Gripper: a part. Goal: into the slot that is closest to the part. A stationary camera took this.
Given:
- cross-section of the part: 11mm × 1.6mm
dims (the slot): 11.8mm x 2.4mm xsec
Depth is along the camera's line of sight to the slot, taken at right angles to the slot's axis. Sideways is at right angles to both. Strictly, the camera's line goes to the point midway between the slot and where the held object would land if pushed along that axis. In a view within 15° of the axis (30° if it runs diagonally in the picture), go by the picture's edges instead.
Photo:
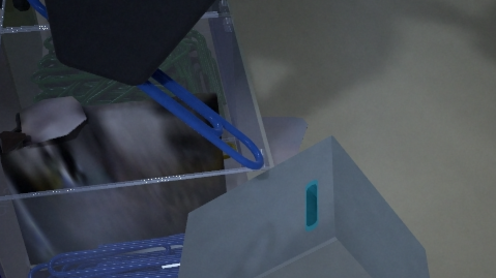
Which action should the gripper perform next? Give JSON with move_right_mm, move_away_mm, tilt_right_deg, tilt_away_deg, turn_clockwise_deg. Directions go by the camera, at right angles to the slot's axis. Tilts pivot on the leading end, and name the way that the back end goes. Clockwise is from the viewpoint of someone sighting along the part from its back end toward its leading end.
{"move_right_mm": 1.7, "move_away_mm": -8.4, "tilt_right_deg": 10, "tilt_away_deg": -12, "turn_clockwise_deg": 9}

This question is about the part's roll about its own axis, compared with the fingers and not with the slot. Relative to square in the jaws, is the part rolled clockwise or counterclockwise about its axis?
Clockwise
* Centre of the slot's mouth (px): x=311, y=204
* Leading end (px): x=263, y=164
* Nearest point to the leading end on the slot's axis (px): x=284, y=174
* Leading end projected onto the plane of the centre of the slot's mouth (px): x=289, y=193
